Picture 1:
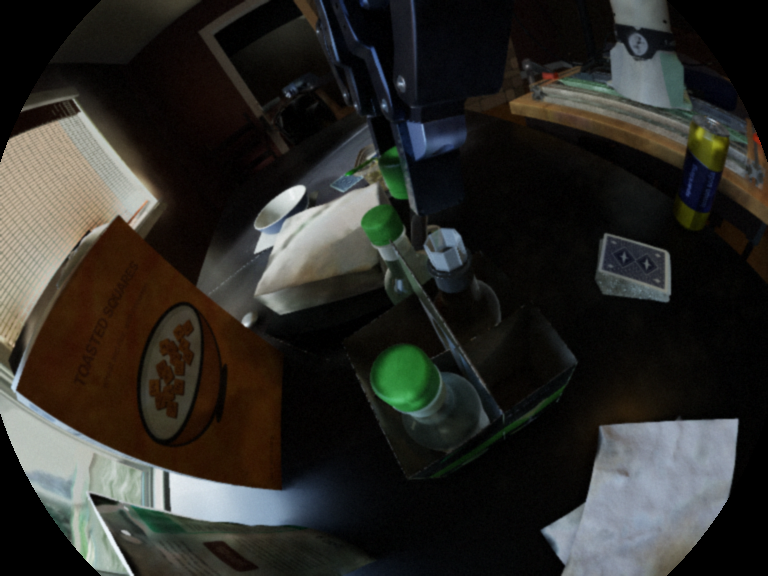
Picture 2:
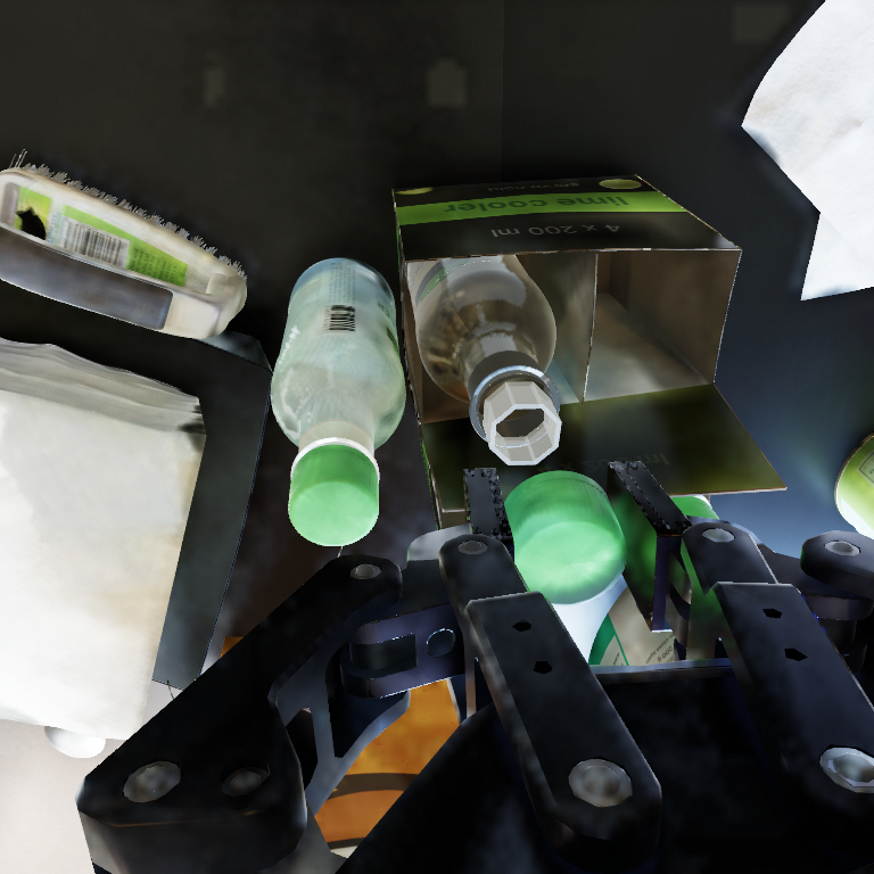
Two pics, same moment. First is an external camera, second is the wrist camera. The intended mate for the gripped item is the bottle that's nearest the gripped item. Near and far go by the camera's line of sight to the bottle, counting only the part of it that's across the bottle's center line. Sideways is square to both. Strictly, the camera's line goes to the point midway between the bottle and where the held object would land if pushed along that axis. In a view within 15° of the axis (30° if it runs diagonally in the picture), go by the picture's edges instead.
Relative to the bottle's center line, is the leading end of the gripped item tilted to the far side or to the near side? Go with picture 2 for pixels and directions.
Far side
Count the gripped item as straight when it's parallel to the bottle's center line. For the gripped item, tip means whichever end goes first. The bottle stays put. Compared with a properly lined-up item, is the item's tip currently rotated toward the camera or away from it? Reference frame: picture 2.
The tip is rotated 3.9° away from the camera.
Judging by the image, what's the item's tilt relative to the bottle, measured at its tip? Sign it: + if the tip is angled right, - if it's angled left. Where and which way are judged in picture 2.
2.5°
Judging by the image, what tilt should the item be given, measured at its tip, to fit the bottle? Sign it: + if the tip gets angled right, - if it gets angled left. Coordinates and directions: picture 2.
-2.5°
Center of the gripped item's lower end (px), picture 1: [417, 183]
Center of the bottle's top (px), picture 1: [441, 240]
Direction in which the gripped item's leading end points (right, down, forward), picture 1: [0.38, 0.65, 0.66]
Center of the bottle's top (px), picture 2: [525, 435]
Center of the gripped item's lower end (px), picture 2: [554, 518]
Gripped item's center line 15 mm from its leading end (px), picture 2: [567, 558]
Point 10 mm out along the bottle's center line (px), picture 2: [533, 455]
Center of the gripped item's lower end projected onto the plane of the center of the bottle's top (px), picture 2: [523, 437]
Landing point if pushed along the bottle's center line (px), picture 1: [440, 240]
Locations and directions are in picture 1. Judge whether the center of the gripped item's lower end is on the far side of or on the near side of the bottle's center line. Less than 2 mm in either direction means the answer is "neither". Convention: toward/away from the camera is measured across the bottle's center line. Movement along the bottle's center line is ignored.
neither
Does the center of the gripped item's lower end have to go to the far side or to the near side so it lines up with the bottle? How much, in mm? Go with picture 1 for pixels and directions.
Near side, 0.3 mm
